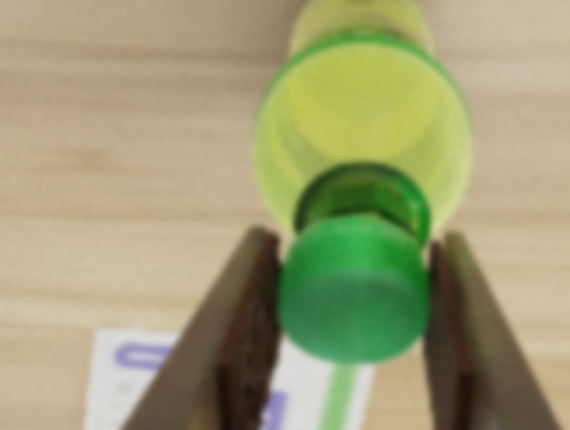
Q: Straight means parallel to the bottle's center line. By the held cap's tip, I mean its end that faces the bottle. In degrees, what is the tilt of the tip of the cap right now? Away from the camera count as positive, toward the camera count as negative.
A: -13°

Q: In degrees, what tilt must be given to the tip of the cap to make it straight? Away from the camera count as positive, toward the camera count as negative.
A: +13°

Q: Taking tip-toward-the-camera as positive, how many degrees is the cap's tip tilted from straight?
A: 13 degrees

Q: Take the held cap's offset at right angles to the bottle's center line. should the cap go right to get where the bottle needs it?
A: yes
